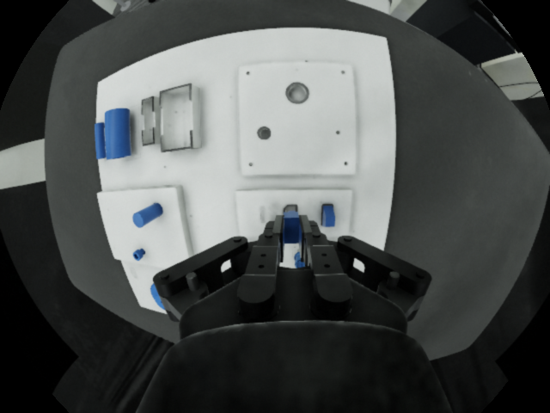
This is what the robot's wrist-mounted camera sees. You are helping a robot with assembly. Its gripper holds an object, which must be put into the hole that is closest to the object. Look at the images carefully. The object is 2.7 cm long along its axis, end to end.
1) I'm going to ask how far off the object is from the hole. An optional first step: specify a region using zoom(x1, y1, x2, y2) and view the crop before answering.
zoom(230, 170, 330, 270)
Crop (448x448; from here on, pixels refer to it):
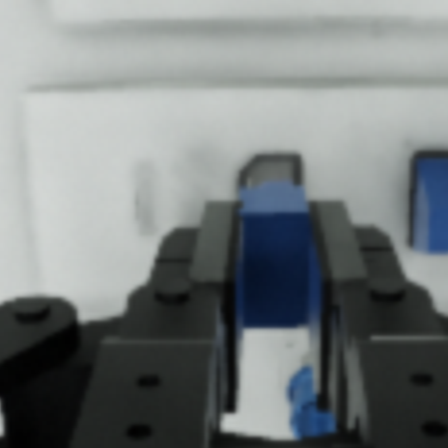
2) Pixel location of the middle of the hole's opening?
[270, 203]
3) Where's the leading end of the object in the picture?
[272, 223]
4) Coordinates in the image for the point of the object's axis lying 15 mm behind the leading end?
[273, 248]
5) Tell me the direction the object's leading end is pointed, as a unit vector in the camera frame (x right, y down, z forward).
[0.06, -0.23, 0.97]
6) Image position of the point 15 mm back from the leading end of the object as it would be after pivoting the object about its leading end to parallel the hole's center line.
[272, 252]
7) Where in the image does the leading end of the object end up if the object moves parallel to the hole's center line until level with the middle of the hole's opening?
[272, 192]
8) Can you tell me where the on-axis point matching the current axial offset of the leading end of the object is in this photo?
[270, 235]
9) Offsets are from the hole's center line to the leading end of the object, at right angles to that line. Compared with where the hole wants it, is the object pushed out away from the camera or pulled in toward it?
Pulled in
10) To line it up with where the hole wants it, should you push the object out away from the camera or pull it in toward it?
Push out
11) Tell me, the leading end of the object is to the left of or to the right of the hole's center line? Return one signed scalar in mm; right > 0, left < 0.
0.4
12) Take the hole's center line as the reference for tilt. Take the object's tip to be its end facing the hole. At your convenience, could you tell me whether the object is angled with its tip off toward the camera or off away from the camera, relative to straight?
Away
